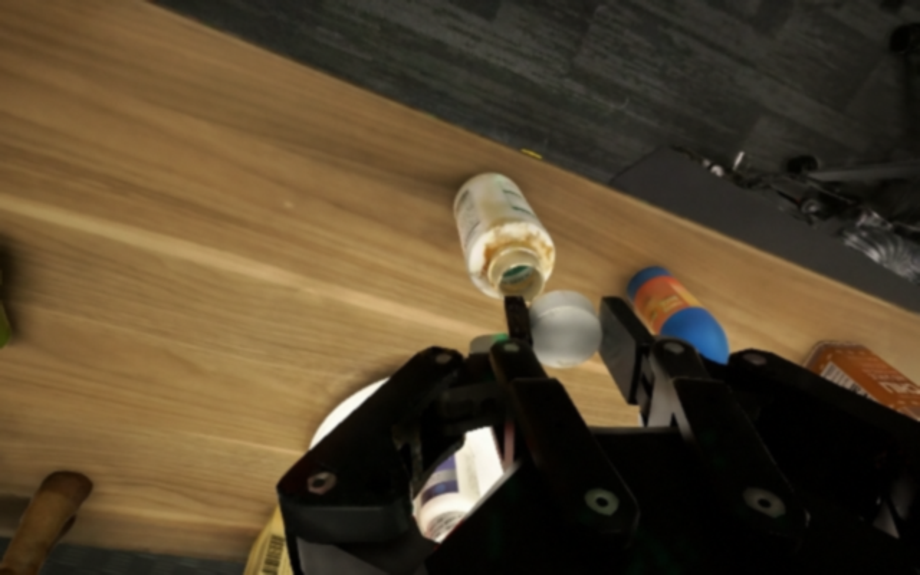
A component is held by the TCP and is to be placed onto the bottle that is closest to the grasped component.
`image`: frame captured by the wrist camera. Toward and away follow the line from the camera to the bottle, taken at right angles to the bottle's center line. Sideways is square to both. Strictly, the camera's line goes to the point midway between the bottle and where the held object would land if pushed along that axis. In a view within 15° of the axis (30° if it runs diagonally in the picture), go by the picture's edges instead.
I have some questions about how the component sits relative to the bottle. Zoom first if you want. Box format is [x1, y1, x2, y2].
[490, 240, 640, 390]
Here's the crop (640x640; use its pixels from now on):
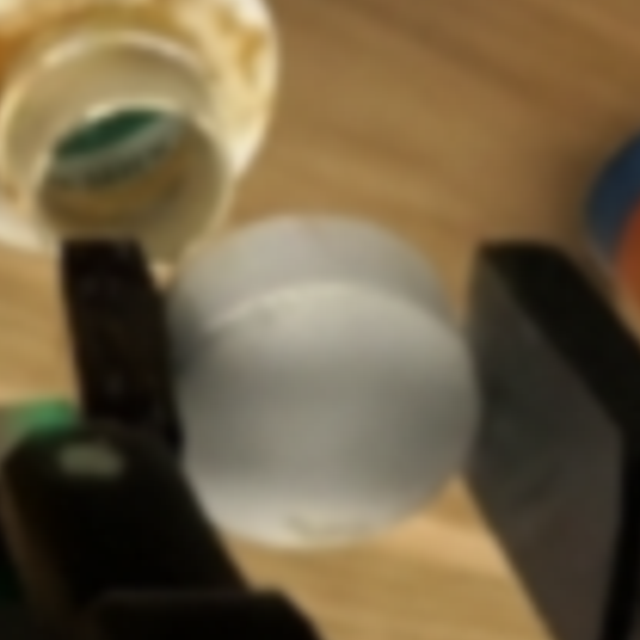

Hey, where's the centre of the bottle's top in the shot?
(132, 191)

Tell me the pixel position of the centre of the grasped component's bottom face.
(295, 347)

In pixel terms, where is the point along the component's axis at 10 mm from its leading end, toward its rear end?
(317, 415)

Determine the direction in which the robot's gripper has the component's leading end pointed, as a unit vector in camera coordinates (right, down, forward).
[0.01, -0.49, 0.87]

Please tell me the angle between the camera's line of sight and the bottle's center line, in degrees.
34

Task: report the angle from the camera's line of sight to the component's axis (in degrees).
35

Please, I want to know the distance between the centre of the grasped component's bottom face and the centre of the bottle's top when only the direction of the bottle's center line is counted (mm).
33

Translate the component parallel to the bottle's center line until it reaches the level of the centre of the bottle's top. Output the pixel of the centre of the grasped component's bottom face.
(203, 155)

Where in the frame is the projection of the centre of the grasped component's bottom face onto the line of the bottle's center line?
(211, 388)

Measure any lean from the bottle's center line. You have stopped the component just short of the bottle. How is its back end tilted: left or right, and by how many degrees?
Left, 5°

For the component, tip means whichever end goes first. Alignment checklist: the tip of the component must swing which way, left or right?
left

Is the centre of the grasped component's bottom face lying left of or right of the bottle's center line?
Right

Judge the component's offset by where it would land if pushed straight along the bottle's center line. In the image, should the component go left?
Yes

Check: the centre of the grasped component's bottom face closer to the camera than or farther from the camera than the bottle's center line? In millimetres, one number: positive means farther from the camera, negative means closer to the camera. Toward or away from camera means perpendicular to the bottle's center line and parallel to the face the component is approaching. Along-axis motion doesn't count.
-1

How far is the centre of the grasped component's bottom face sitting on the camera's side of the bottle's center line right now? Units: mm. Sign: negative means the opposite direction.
1

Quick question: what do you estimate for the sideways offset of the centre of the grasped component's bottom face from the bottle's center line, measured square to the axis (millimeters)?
8

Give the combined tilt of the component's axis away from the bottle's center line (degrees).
6
